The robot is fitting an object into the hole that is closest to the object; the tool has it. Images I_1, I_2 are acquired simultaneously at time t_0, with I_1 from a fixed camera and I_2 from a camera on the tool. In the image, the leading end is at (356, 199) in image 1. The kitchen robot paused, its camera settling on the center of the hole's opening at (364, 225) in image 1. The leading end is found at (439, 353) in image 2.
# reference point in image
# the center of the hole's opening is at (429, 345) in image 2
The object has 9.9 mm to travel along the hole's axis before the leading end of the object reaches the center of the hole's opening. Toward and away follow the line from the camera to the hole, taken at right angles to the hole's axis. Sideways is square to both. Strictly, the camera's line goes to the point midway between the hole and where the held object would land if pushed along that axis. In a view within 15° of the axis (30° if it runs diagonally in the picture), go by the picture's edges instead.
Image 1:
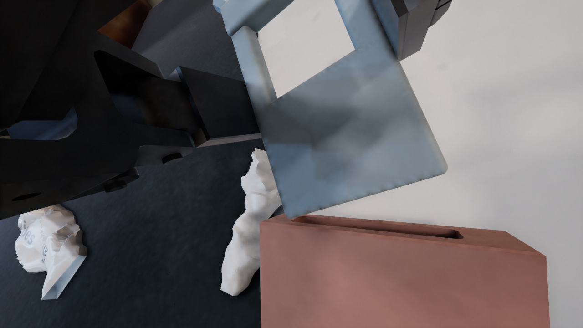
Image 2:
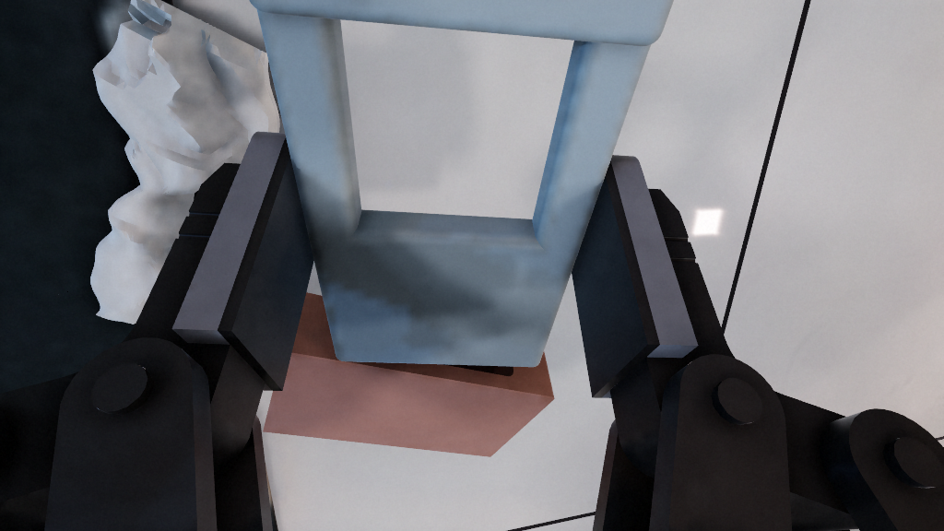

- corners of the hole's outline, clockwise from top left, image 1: (289, 221), (301, 215), (457, 229), (465, 239)
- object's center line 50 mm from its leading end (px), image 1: (305, 61)
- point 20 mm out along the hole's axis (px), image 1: (363, 166)
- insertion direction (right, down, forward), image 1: [0.02, 1.00, -0.03]
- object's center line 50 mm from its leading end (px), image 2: (450, 187)
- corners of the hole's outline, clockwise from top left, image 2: (336, 310), (510, 346), (514, 377), (330, 344)
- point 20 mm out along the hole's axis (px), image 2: (456, 301)
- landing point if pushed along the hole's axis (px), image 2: (426, 373)
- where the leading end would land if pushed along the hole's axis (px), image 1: (357, 231)
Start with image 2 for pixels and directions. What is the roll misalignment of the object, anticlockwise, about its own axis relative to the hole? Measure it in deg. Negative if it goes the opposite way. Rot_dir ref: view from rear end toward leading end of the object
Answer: -3
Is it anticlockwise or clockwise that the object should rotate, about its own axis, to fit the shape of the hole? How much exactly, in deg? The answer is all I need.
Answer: anticlockwise, 3 degrees
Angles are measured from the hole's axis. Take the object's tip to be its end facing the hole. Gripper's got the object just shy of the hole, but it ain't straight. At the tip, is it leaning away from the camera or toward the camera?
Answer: Away
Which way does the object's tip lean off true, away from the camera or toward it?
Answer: Away
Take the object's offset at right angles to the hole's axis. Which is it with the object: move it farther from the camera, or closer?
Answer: Move it farther from the camera, 8.6 mm.
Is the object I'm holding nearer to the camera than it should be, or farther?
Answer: It's nearer than it should be.
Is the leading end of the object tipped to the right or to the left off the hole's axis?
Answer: right
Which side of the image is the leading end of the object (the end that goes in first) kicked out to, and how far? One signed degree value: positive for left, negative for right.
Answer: -17°
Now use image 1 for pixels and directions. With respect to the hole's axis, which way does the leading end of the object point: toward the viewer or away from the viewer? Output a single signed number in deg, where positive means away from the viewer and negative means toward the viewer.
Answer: -4
